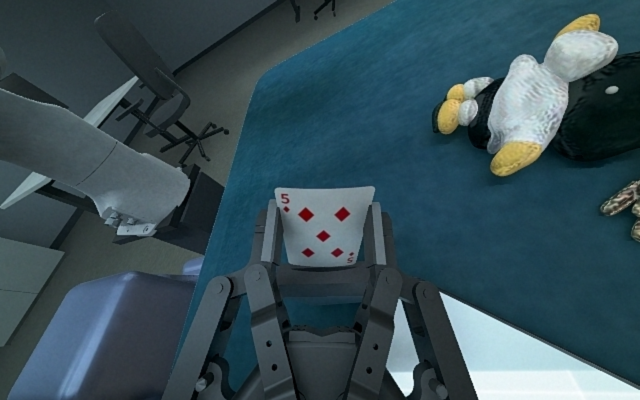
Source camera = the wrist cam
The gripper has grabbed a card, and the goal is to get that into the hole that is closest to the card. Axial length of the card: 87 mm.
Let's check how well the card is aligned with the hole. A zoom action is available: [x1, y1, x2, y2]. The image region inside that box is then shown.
[260, 160, 400, 300]
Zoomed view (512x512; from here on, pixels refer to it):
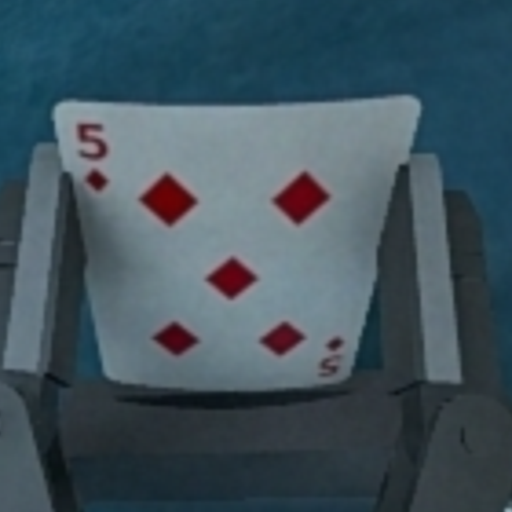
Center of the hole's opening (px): [234, 401]
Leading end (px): [227, 385]
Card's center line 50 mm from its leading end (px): [233, 251]
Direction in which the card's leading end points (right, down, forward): [-0.01, 0.70, 0.71]
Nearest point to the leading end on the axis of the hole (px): [234, 394]
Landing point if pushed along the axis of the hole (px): [227, 391]
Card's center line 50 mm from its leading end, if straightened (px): [213, 255]
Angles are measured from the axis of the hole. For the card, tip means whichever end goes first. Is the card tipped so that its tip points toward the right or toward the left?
Its tip points toward the left.
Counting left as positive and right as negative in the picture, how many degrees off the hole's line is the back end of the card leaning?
-4.2°
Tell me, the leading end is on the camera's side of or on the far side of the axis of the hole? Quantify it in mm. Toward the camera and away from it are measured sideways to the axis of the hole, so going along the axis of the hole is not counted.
Far side, 2 mm
